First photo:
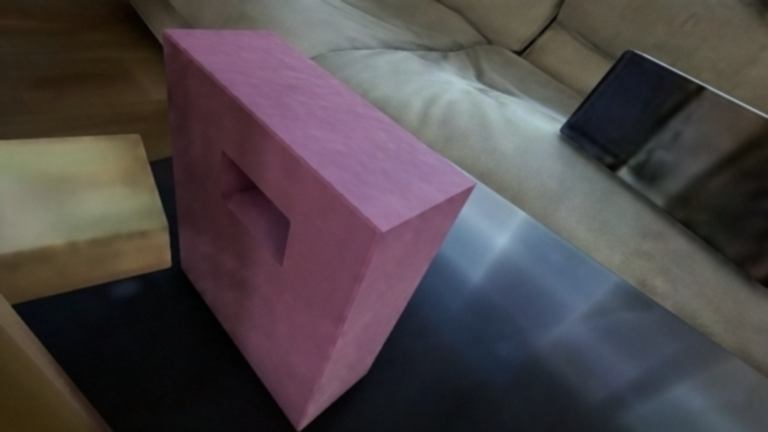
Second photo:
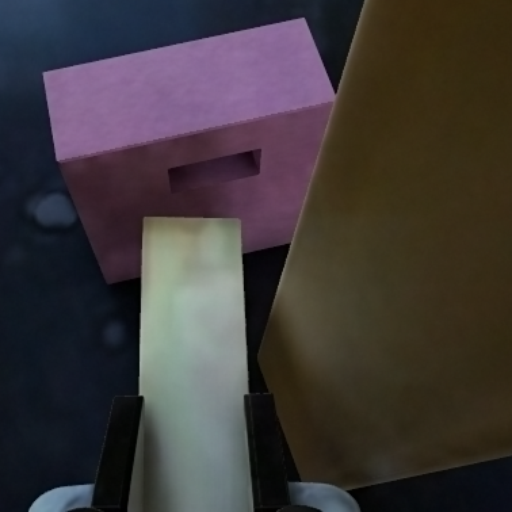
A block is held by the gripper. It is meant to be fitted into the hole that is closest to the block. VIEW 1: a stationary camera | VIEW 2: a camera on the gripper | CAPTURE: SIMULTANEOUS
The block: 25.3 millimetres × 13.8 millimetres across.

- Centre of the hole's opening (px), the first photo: (251, 207)
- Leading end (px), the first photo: (155, 199)
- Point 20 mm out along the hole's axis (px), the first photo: (152, 241)
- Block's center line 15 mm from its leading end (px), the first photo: (59, 212)
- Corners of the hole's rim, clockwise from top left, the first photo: (221, 148), (290, 221), (282, 268), (220, 197)
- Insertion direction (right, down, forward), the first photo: [0.67, -0.32, 0.67]
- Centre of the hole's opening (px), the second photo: (215, 171)
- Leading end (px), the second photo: (190, 228)
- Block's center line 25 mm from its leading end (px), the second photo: (191, 318)
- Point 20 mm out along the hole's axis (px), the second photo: (233, 235)
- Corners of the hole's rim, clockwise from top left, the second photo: (167, 168), (261, 148), (259, 174), (171, 194)
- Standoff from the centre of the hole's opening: 15.1 mm
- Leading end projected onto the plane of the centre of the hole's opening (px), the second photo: (178, 180)
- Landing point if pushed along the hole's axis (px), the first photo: (226, 180)
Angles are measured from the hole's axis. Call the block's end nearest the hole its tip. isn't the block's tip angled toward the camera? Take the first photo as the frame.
yes
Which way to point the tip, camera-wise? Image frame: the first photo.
Away from the camera.
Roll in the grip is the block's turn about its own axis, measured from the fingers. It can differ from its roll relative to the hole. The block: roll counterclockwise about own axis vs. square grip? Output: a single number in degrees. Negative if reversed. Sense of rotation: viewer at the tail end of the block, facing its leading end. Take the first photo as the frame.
-6
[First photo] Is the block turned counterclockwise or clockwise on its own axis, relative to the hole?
Clockwise
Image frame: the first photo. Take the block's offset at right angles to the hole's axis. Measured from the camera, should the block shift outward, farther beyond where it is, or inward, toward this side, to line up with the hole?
Inward
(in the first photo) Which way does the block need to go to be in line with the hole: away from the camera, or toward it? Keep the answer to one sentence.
It needs to go toward the camera.
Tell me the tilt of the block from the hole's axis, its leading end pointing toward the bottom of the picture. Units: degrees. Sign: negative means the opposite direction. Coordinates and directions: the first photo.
9
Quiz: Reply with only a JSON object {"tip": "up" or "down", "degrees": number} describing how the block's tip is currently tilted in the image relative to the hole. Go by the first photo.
{"tip": "down", "degrees": 9}
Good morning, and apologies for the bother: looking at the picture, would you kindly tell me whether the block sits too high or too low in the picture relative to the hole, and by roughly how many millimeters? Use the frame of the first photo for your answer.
Too high, by 7.4 mm
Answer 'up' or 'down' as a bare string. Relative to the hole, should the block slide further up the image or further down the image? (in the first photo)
down
